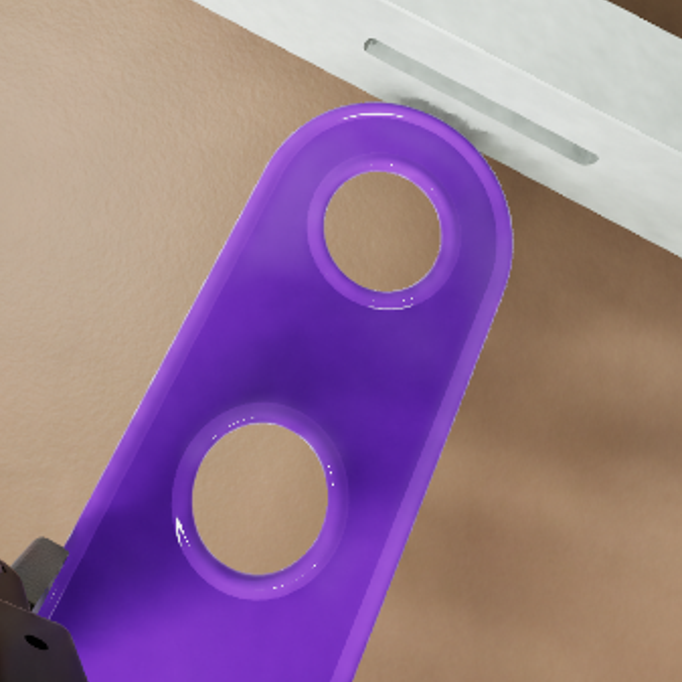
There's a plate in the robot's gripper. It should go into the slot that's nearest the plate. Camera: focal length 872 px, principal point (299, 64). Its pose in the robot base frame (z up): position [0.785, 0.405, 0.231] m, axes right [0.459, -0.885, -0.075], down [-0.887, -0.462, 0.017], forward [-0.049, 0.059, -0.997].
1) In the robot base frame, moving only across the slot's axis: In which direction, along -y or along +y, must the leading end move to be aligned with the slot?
-y
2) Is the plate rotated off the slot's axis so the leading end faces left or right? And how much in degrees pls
0°
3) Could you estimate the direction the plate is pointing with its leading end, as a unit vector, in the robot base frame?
[0.91, 0.00, -0.42]
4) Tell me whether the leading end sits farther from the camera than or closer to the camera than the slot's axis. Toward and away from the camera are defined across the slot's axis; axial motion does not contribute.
farther
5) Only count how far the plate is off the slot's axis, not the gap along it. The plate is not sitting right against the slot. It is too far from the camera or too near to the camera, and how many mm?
Too far from the camera, by 10.2 mm.
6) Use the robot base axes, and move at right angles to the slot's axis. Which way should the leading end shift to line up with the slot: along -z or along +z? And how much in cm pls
+z, 1.00 cm
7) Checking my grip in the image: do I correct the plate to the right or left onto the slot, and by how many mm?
Right, 6.5 mm
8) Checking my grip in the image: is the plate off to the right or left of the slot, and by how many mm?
Left, 6.5 mm
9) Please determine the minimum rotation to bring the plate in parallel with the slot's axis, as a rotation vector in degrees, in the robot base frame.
[0, -1, 0]
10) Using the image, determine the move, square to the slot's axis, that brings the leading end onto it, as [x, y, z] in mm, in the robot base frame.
[4.5, -5.1, 10.0]
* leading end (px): (435, 118)
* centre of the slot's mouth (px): (478, 102)
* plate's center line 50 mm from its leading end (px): (329, 345)
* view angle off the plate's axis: 67°
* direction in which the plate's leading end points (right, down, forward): [0.45, -0.81, 0.37]
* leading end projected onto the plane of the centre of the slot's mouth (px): (440, 107)
